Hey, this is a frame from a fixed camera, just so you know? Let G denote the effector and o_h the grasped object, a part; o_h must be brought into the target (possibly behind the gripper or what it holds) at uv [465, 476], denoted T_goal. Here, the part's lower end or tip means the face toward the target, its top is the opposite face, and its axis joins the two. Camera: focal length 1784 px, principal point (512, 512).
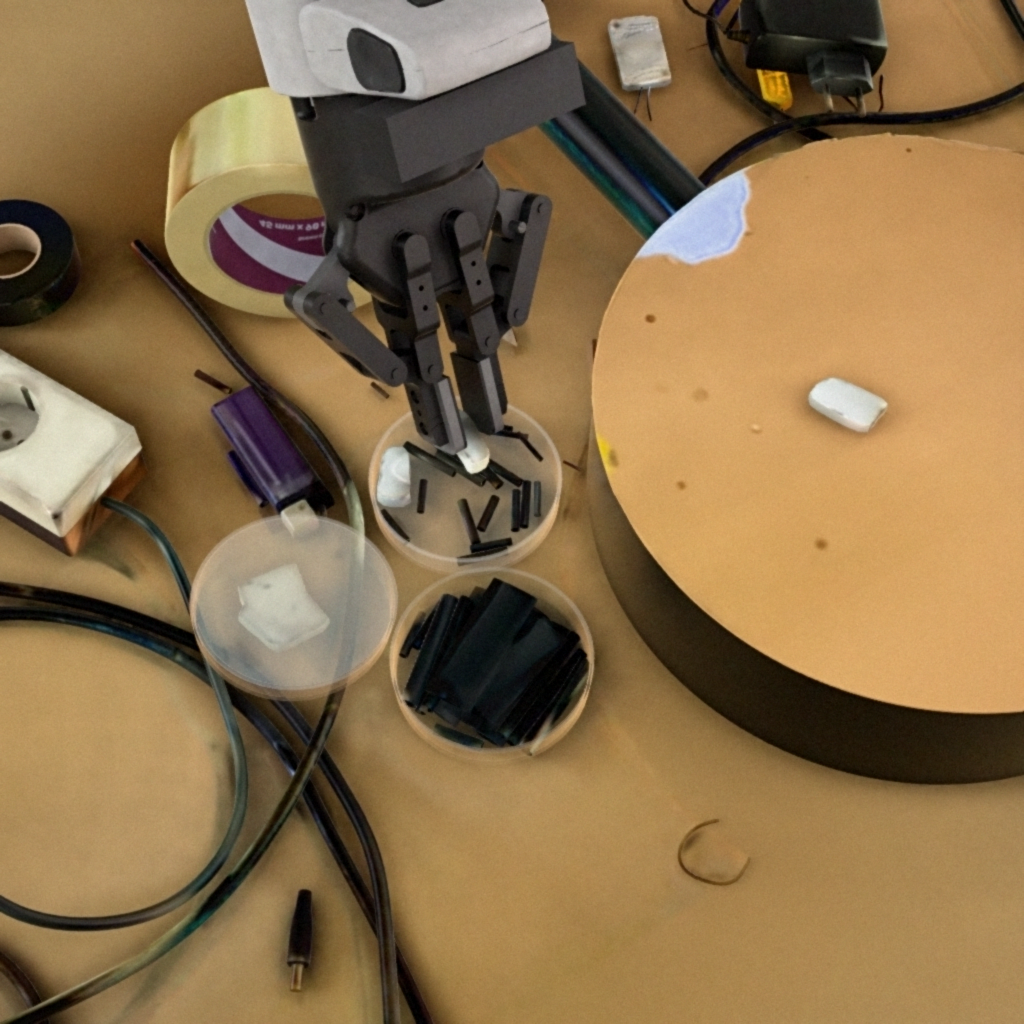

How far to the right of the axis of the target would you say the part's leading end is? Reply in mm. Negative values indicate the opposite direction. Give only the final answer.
0.3

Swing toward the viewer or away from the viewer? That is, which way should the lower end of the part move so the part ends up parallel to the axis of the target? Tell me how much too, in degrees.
Away, 10°

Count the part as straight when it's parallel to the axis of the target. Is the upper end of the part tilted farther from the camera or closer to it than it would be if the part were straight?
farther

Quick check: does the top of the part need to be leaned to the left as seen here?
Yes.
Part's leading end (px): (464, 446)
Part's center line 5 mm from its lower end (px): (465, 438)
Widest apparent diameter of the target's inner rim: 186 px
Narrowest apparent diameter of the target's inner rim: 159 px
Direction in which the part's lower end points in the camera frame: [-0.11, 0.64, 0.76]
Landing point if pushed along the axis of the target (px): (466, 475)
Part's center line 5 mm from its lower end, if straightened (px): (464, 440)
